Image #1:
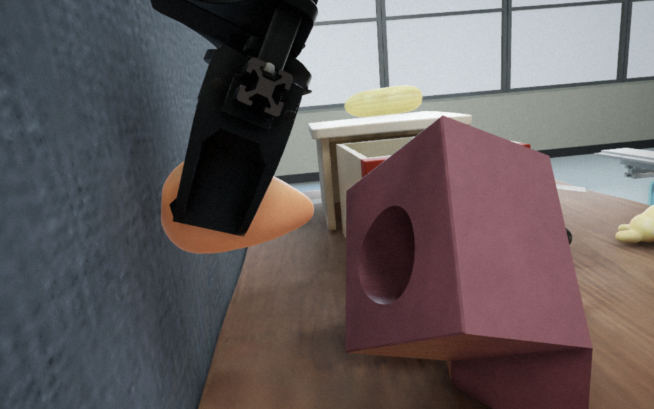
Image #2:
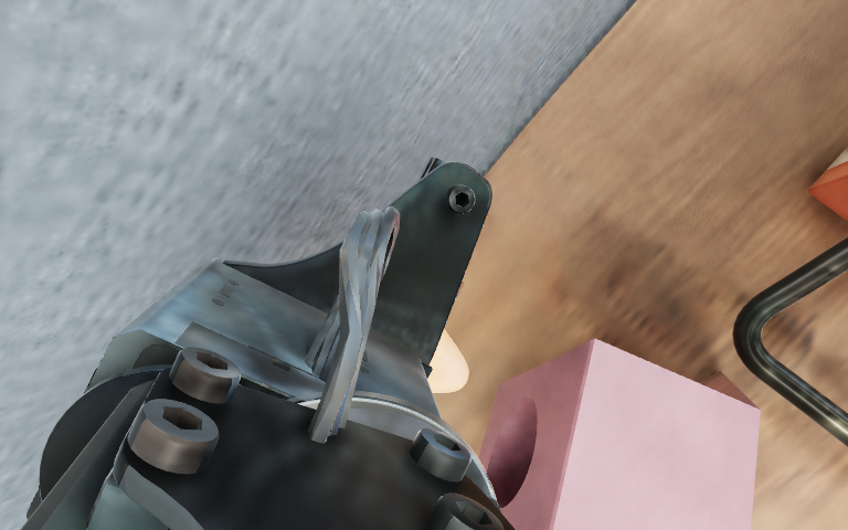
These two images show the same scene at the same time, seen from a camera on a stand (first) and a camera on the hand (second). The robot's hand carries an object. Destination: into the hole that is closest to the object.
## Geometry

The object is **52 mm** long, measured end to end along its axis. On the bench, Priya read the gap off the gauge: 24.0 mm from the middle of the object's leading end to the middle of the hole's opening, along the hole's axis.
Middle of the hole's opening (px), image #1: [384, 255]
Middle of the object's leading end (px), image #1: [313, 210]
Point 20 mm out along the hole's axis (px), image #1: [335, 245]
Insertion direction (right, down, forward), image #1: [0.89, 0.21, 0.41]
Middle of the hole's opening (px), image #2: [510, 452]
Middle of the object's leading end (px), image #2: [466, 381]
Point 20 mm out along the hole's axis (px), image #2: [451, 428]
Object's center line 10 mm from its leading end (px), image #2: [435, 365]
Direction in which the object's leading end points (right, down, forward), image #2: [0.88, 0.46, -0.08]
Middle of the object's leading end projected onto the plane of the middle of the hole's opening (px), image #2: [541, 412]
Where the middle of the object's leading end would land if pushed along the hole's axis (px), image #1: [368, 222]

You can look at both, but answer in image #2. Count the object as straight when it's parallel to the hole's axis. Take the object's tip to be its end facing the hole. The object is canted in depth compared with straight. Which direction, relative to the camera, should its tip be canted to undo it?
Away from the camera

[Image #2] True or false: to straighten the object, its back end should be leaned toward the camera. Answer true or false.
true

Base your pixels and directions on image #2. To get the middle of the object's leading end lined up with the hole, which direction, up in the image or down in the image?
Down

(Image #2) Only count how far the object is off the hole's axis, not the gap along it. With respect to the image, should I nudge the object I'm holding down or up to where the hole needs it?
down

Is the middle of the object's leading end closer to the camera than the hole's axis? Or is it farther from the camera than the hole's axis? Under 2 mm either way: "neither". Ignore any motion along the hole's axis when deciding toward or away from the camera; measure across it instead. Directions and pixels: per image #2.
Closer

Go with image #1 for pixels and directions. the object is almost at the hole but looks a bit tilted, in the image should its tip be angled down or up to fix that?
its tip should be angled down.

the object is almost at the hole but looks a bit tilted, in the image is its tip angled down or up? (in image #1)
its tip is angled up.
